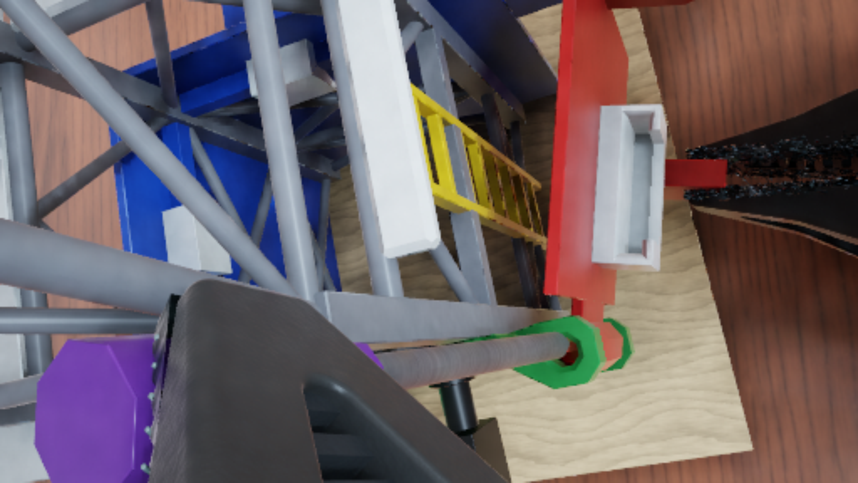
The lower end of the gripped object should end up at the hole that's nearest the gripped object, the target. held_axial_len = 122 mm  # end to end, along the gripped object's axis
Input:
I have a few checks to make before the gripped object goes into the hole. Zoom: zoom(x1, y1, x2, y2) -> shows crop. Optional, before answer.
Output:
zoom(460, 270, 630, 440)
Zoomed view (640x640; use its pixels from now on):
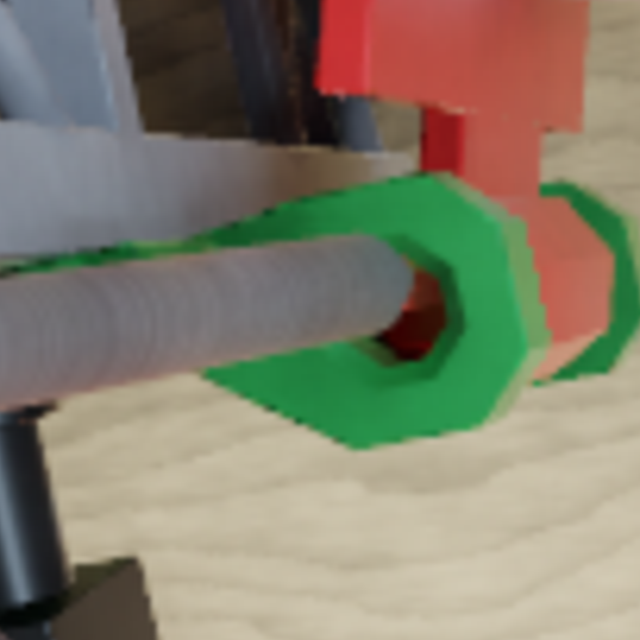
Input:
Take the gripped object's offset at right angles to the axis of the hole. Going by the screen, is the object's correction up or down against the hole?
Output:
The correction is down on the screen.
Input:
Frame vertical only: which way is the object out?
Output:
Toward the top
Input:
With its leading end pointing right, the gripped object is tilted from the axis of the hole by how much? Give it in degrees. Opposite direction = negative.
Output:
10.3
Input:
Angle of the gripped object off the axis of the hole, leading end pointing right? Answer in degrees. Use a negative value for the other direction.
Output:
10.3
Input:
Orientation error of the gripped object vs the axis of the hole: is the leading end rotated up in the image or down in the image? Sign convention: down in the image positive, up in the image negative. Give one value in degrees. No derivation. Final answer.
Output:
-2.2
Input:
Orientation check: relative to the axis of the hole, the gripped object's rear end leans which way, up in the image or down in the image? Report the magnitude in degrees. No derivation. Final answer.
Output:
2.2 deg down
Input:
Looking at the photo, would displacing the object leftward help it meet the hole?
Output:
Yes
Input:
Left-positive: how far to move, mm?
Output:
1.3 mm
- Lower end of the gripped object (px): (397, 278)
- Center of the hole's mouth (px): (388, 311)
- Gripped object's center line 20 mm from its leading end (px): (264, 300)
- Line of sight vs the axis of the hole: 11.4 deg
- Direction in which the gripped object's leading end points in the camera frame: [0.52, 0.05, 0.85]
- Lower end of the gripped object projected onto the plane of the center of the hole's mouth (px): (408, 276)
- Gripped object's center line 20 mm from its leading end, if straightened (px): (326, 286)
